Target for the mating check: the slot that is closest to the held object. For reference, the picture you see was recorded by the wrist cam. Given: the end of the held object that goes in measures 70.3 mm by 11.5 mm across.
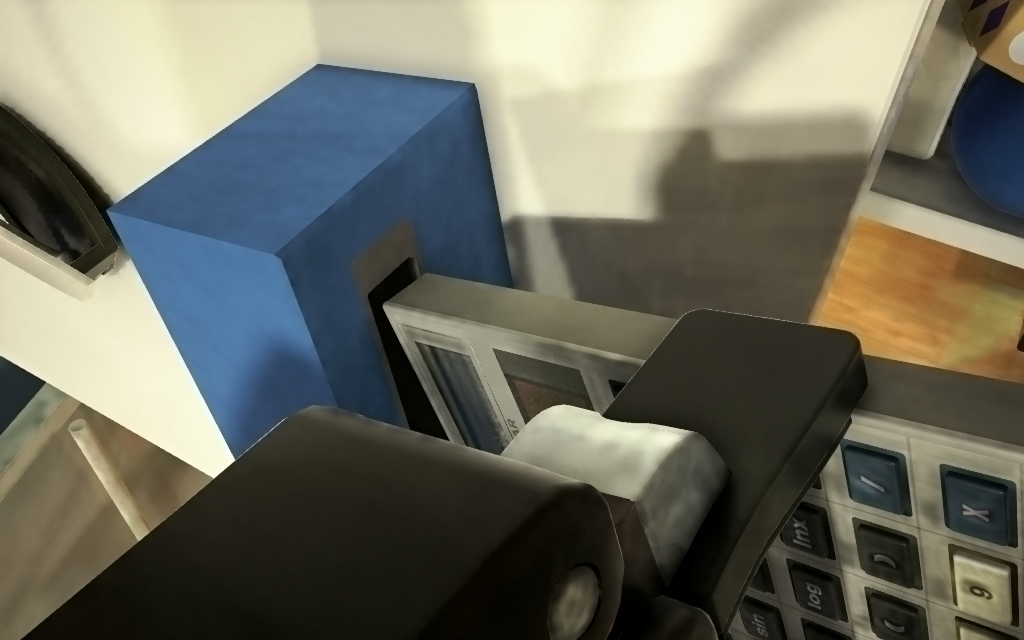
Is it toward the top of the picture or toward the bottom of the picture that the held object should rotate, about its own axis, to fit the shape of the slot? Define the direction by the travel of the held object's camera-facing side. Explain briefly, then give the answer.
Across its leading end, its midline runs from (456, 455) to (492, 416)
Matched to the slot, that would run from (455, 454) to (493, 416)
So it's rolled about 2° toward the bottom of the picture
So: up

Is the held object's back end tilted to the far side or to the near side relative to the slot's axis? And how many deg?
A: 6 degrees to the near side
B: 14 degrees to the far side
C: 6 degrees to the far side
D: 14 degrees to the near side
D
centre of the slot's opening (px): (434, 419)
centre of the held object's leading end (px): (474, 435)
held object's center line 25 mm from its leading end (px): (578, 471)
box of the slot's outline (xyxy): [366, 249, 483, 556]
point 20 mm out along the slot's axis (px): (523, 450)
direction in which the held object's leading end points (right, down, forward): [-0.73, -0.16, 0.67]
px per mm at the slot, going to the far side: 2.7
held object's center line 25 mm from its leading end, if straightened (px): (594, 476)
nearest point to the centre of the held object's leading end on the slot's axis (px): (475, 434)
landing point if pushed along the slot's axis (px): (433, 421)
